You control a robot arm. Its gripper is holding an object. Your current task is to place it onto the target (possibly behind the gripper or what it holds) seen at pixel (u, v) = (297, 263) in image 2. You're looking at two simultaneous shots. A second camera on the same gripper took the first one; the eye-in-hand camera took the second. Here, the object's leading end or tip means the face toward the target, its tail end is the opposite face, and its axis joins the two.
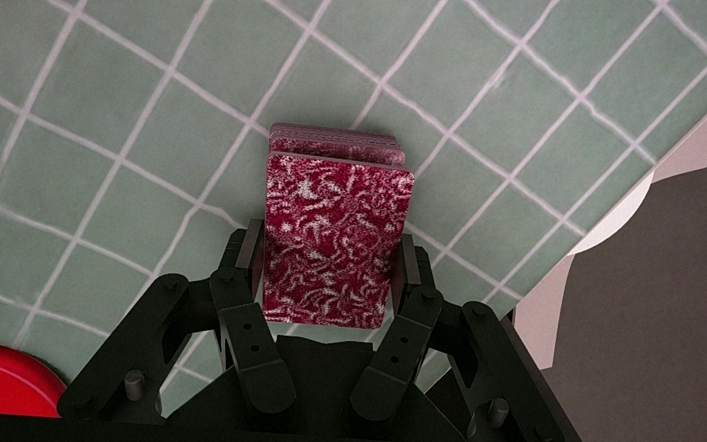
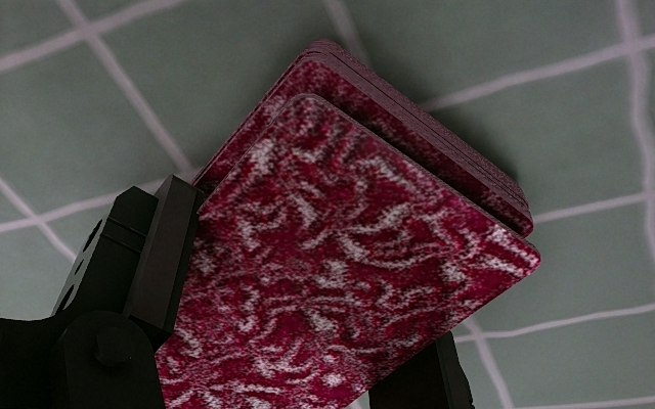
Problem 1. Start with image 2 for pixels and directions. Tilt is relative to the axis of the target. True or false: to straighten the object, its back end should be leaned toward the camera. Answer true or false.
false

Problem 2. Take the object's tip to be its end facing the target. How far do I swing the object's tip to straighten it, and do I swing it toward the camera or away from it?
5°, toward the camera

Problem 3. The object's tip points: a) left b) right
a

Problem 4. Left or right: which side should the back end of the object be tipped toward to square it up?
Left
